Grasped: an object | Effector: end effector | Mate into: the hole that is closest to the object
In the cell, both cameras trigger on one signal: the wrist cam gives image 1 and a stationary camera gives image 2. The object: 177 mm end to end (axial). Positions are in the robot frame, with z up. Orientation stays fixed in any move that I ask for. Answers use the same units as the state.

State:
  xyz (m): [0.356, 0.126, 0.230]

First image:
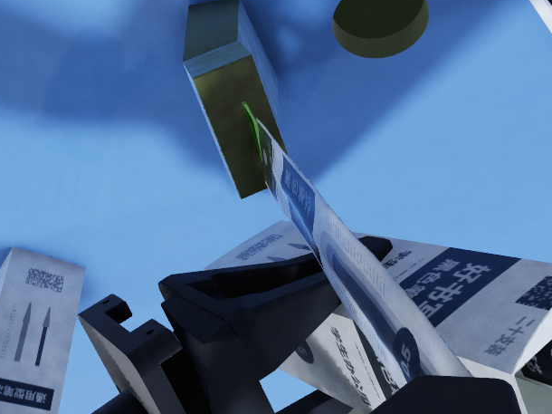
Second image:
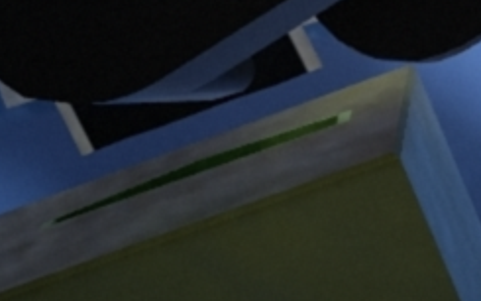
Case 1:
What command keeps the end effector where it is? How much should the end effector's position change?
[0.000, 0.000, 0.000]
